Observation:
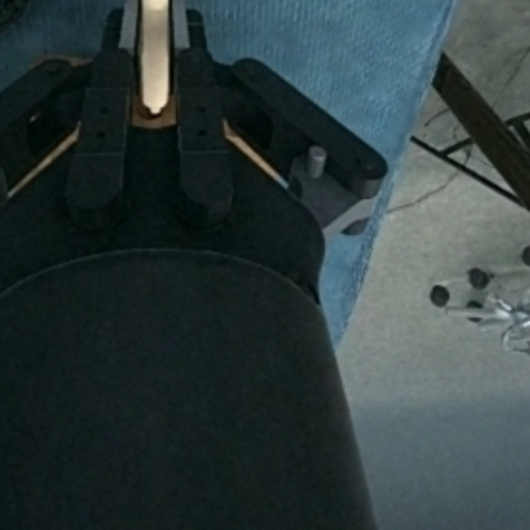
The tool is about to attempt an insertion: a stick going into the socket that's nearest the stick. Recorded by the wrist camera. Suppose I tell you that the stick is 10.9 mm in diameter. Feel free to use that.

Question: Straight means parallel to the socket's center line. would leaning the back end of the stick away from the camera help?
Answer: yes
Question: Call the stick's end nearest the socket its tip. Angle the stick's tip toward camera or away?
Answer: toward
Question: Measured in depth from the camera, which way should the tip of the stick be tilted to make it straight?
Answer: Toward the camera
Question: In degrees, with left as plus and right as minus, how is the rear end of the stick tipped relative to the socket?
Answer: +2°
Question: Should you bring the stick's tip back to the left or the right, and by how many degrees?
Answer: The left, 2°
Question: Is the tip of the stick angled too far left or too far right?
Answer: Too far right
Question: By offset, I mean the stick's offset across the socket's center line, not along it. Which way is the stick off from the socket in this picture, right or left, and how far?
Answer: Right, 2.6 mm
